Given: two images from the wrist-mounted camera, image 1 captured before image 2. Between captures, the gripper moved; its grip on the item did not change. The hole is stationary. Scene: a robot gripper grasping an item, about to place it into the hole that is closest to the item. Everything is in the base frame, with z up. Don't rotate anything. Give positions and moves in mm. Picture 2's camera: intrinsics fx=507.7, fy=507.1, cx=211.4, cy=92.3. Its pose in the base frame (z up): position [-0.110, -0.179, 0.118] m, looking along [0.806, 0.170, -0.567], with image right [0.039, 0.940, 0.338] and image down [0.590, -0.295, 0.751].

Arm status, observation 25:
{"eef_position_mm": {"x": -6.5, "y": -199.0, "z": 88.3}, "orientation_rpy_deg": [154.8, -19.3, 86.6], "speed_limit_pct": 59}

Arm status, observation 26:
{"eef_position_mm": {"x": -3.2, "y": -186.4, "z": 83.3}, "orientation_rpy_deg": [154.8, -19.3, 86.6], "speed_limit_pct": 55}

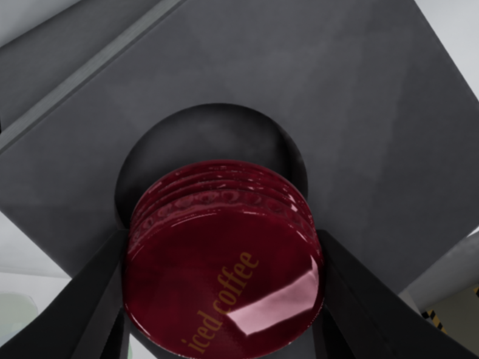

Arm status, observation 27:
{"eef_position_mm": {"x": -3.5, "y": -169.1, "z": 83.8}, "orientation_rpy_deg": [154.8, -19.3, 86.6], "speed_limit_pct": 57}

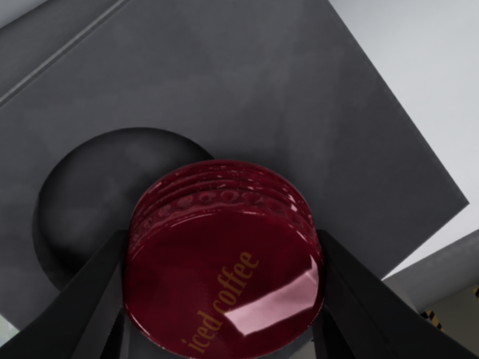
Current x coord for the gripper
-3.5 mm

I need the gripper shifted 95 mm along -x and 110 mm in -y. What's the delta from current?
{"x": -95.0, "y": -110.0, "z": 0.0}
